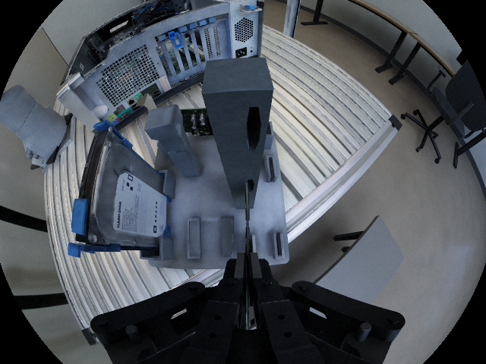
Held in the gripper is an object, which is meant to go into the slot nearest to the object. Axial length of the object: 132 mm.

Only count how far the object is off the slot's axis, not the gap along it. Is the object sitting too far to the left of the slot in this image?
Yes
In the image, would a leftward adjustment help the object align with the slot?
No
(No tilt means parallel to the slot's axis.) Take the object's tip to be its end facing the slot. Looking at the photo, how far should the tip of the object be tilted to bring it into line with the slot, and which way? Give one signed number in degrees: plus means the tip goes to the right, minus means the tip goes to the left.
-3°
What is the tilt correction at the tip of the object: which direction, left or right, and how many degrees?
Left, 3°
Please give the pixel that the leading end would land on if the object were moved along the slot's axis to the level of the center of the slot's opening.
(246, 185)
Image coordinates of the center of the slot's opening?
(250, 186)
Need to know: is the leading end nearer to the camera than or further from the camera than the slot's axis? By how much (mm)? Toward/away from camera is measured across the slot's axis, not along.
Unclear from this view: somewhere between 9.0 mm nearer and 3.0 mm further. I'd look again from closer, or from another side.
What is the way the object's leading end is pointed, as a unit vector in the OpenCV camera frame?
[0.00, -0.95, 0.30]
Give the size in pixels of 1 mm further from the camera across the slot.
0.4
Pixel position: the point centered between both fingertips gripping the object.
(247, 267)
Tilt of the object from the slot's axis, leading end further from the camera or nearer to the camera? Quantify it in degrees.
Nearer, 2 degrees
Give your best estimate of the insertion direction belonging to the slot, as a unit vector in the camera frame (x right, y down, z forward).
[-0.05, -0.94, 0.33]
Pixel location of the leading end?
(246, 187)
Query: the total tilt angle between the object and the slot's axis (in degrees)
4 degrees
